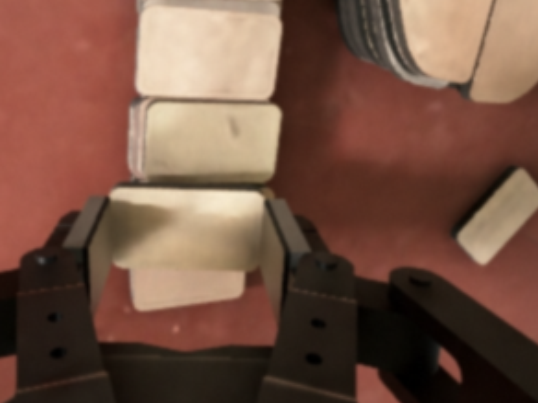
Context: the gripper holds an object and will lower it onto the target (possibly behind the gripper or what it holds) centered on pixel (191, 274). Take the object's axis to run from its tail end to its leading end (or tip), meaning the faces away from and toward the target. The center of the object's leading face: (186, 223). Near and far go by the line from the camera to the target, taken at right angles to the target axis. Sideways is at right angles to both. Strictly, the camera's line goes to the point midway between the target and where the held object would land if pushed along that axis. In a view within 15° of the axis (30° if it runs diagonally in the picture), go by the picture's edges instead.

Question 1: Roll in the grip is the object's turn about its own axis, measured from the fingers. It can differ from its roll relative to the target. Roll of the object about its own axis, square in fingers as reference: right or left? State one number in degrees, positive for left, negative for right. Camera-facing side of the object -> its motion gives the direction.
-1
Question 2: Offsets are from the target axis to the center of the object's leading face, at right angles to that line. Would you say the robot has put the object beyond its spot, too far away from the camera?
No
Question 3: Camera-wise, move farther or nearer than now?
Farther
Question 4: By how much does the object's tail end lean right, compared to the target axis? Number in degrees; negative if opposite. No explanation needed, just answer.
-16
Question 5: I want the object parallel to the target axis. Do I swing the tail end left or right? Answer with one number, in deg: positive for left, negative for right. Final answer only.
-16
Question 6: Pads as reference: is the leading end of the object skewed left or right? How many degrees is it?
Can't tell exactly from this view: probably between 17° left and 12° right. I'd look again from closer, or from another side.
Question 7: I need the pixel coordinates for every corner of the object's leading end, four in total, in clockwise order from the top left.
(110, 180), (264, 184), (257, 263), (113, 259)
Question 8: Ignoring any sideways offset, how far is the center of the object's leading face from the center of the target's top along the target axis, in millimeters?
34.3 mm
